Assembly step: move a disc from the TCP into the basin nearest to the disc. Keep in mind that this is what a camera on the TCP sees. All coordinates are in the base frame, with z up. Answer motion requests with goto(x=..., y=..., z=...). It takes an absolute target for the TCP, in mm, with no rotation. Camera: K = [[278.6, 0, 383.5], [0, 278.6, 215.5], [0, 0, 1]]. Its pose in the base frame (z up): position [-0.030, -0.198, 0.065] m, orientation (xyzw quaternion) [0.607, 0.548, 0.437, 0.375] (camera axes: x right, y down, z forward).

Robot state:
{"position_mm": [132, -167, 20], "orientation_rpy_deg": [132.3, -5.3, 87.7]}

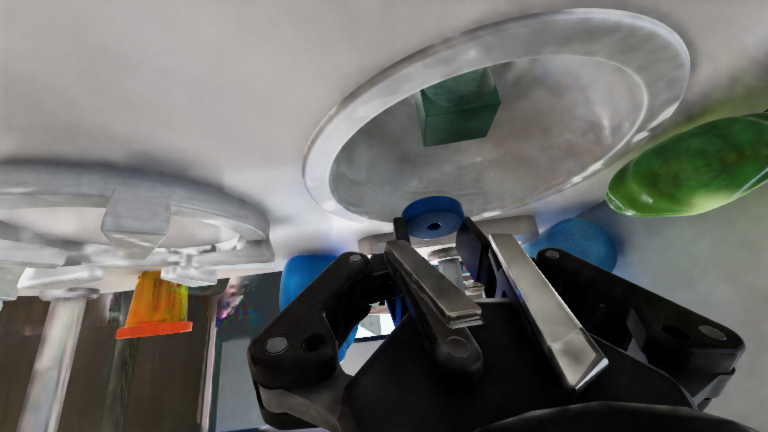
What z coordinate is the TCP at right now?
20 mm

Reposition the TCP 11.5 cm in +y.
goto(x=132, y=-52, z=20)

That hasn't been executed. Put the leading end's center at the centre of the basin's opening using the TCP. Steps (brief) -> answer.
Now at [132, -167, 20]
Move by [-24, 18, -8]
x: 132 - 24 = 108
y: -167 + 18 = -149
z: 20 - 8 = 12
Answer: goto(x=108, y=-149, z=12)
